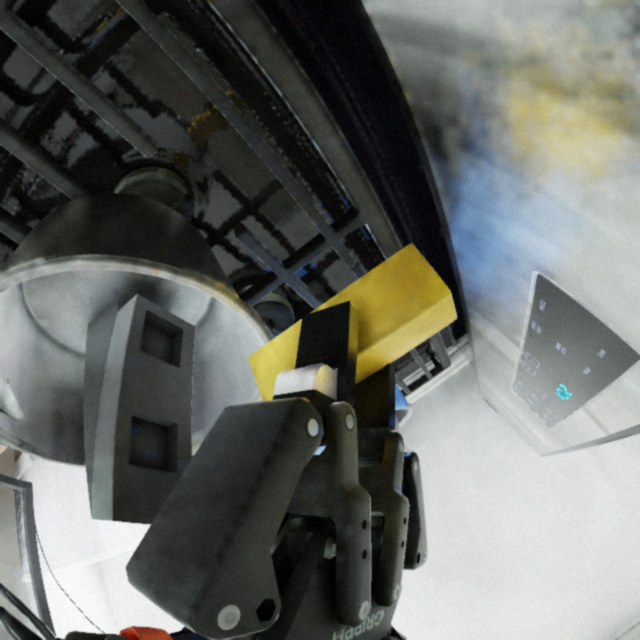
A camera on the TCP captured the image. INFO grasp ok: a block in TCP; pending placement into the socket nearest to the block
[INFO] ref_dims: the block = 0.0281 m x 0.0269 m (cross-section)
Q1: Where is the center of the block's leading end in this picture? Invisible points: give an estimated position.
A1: [274, 389]
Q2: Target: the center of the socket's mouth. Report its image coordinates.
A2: [154, 442]
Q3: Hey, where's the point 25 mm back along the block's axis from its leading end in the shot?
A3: [320, 359]
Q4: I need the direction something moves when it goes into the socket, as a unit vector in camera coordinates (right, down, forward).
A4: [-0.83, 0.41, 0.36]
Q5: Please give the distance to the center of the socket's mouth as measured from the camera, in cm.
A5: 19.7 cm
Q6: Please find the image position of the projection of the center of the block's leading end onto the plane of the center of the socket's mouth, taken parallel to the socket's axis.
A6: [168, 430]
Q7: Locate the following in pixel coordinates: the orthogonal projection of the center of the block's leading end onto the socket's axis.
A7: [261, 404]
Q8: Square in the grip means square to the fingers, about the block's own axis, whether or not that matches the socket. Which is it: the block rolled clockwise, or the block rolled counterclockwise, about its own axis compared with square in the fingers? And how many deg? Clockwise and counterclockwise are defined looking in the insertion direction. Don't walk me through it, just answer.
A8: 13° counterclockwise
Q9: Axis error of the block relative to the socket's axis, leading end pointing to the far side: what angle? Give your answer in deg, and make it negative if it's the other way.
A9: -7
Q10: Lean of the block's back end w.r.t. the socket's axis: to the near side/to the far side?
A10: Far side
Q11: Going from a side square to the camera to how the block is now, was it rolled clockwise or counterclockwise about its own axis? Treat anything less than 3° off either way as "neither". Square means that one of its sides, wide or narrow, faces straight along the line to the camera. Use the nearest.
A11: Clockwise
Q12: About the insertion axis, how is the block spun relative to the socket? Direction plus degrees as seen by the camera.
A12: CCW 8°
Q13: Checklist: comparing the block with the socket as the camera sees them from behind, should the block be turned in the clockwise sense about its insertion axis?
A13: Yes
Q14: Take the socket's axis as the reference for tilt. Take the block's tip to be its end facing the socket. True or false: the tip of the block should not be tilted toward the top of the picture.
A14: False
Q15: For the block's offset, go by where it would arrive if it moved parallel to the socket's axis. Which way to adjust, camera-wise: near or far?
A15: Near.
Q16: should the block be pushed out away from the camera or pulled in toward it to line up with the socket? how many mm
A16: pulled in toward the camera, 13.2 mm
